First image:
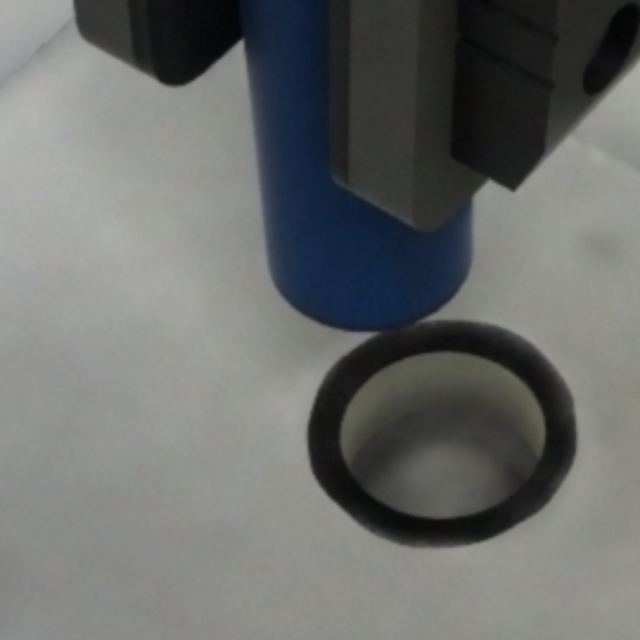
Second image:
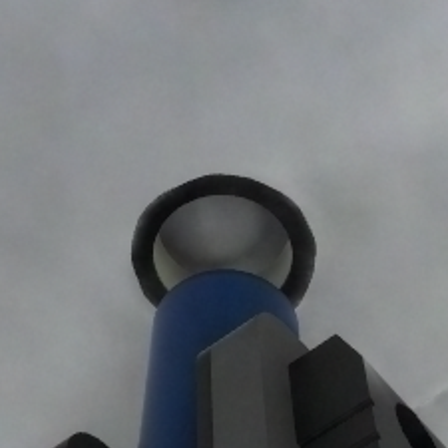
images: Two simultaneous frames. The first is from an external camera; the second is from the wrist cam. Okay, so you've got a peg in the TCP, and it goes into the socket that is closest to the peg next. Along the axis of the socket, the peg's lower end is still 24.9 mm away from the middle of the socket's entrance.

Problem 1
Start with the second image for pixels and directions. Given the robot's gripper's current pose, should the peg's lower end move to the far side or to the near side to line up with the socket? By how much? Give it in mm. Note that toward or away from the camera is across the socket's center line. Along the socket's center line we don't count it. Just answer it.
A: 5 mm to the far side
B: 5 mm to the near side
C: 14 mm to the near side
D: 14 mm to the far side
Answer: A

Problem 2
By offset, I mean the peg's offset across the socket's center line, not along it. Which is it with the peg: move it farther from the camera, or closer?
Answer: Move it farther from the camera, 5 mm.

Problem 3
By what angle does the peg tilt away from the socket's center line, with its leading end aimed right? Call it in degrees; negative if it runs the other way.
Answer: 0
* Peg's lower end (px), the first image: (370, 253)
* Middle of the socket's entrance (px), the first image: (442, 430)
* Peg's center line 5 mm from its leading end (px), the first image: (368, 212)
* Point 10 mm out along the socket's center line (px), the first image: (440, 360)
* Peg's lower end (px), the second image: (225, 330)
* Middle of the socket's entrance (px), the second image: (222, 257)
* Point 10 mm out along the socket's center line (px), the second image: (220, 298)
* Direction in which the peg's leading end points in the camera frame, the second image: [0.05, -0.48, 0.87]
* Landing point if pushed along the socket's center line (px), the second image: (229, 221)
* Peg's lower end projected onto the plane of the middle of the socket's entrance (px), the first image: (383, 437)

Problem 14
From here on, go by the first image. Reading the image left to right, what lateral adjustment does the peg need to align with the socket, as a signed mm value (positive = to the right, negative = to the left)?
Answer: +5 mm

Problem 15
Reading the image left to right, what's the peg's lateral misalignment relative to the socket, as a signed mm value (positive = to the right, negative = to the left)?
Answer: -5 mm
